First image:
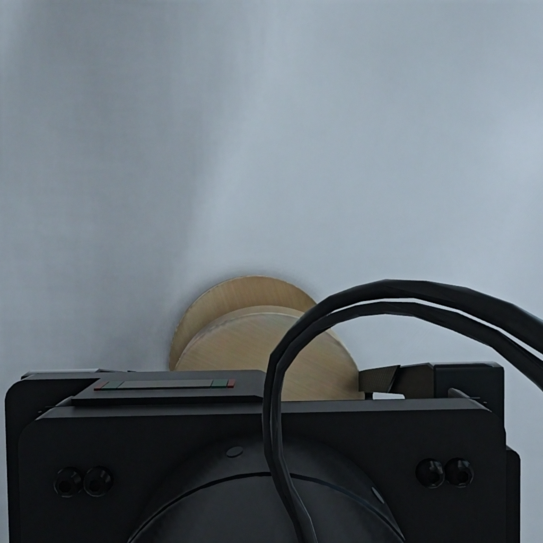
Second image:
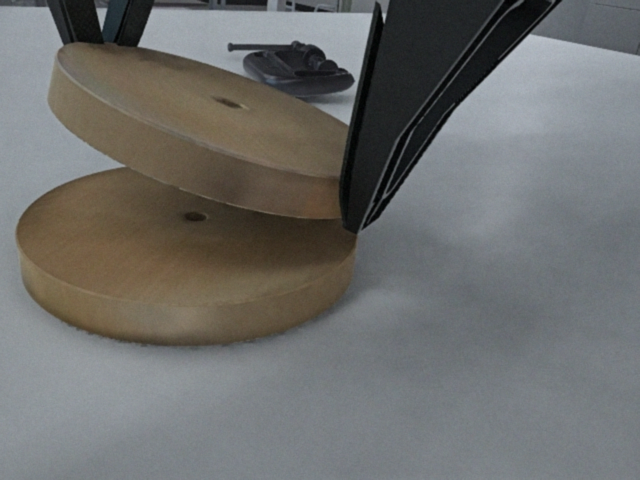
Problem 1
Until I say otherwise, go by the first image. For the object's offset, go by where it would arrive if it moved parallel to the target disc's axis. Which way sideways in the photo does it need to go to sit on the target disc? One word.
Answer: left
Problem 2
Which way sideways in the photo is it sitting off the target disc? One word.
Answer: right
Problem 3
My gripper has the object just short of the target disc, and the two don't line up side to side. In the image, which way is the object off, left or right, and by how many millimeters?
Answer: Right, 1.2 mm
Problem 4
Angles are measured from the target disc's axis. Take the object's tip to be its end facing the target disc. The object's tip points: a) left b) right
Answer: b
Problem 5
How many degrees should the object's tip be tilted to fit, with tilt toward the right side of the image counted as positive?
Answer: -11°
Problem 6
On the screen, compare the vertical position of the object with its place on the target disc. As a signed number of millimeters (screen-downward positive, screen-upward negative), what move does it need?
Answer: -11.8 mm
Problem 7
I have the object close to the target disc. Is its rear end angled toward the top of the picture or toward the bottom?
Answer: Bottom
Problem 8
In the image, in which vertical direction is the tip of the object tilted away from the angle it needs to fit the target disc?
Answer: Up
